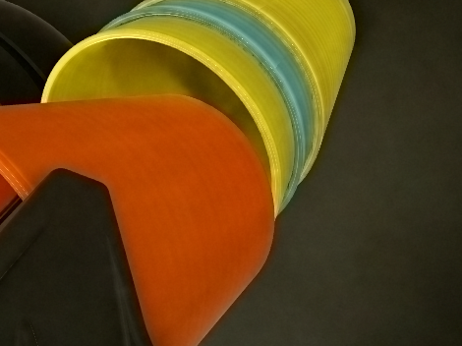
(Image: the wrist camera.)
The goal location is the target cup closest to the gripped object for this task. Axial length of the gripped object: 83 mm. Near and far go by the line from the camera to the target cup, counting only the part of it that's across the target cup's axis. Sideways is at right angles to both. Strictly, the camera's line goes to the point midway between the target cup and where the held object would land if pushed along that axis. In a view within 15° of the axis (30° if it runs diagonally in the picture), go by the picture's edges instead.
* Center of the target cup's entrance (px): (149, 157)
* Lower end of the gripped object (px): (185, 193)
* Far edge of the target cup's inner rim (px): (89, 222)
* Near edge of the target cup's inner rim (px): (222, 78)
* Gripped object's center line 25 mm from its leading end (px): (127, 222)
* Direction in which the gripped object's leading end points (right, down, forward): [0.65, -0.12, 0.75]
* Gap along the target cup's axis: 11.5 mm
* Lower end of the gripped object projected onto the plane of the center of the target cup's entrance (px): (203, 173)
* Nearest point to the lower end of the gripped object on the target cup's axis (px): (130, 175)

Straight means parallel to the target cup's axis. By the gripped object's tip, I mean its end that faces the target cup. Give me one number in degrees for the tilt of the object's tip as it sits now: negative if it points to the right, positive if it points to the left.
-14°

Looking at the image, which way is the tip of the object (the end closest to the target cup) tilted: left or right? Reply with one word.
right

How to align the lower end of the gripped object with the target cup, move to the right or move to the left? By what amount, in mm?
Left, 14.0 mm

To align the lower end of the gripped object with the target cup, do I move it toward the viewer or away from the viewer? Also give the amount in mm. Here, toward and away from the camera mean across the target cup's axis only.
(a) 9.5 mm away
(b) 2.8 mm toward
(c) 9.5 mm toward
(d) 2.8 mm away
a

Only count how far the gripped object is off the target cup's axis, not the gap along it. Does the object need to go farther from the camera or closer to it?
Farther from the camera, by 9.5 mm.

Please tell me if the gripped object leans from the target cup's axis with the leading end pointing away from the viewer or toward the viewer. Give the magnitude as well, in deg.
Away, 3 deg

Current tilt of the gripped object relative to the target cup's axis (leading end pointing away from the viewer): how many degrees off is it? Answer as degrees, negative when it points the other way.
3
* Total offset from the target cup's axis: 16.9 mm
